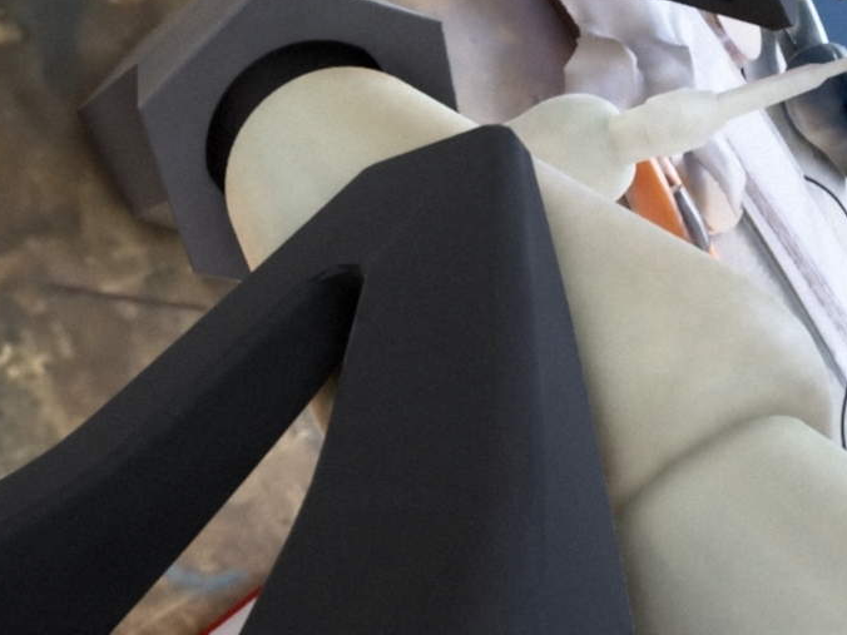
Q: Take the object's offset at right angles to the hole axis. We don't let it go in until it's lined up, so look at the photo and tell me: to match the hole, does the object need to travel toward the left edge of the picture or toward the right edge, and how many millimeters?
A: Toward the left edge, 1.2 mm

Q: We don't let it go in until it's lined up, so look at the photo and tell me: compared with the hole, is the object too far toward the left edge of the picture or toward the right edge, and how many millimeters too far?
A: Toward the right edge, 1.2 mm

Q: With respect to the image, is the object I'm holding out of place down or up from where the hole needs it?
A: down

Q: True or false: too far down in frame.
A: True

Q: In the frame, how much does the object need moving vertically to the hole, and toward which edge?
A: 1.9 mm, toward the top edge
